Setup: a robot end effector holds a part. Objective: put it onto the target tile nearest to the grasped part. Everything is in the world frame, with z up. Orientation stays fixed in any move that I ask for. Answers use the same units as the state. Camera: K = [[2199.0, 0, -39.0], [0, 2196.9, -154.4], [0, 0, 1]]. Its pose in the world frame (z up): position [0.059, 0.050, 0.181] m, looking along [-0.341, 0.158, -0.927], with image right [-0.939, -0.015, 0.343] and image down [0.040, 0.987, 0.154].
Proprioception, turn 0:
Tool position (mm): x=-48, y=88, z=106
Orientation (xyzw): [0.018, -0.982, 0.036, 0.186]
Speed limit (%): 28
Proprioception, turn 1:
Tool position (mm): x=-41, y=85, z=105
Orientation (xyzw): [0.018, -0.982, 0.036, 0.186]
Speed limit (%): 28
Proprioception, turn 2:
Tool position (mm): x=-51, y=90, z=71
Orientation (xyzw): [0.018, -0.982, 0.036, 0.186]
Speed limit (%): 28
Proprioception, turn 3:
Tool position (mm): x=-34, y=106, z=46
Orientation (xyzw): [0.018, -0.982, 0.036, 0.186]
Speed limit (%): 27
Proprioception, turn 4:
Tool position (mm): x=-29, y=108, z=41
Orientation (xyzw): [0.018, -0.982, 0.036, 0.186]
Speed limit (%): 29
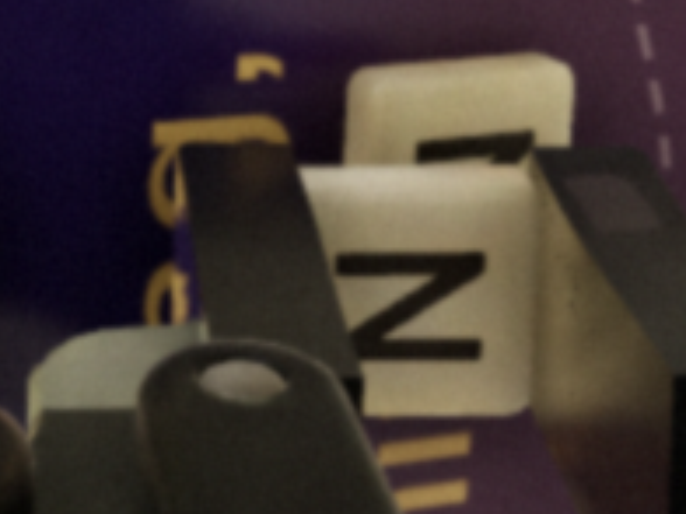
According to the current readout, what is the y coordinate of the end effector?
108
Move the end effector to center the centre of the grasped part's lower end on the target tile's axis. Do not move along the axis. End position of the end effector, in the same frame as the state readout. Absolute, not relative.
x=-39, y=104, z=41
